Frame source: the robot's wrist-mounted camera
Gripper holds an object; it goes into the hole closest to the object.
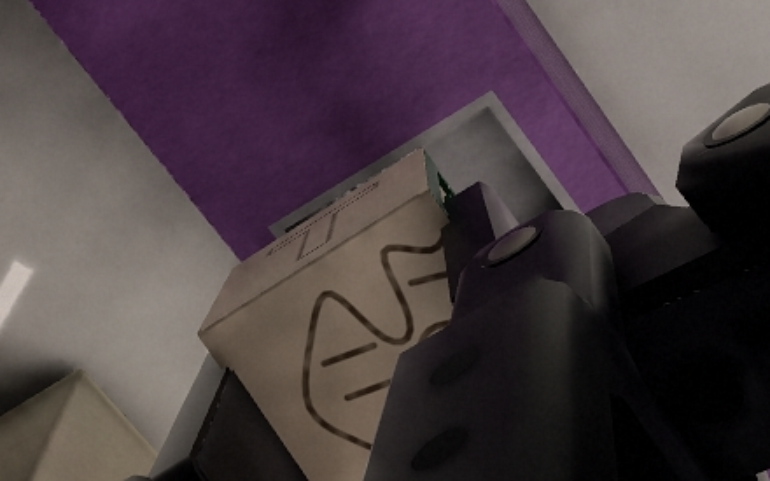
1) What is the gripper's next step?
Swing the object's rear end 14.4° further from the camera, pivoting on its leading end. Shift the object 8 mm to the right and 4 mm further from the camera. Then push it straight in.
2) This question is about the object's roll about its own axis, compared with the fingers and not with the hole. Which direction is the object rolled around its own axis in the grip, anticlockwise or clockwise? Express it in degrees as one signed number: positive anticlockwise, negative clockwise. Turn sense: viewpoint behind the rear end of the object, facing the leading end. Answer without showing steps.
-0.7
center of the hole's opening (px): (450,258)
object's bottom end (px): (388,297)
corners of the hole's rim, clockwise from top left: (283,229), (489,104), (621,287), (415,395)
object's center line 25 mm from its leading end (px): (383,361)
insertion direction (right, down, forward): [0.15, -0.39, 0.91]
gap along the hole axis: 18 mm
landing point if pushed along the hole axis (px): (393,233)
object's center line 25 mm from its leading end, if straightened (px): (379,412)
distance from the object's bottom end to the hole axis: 9 mm
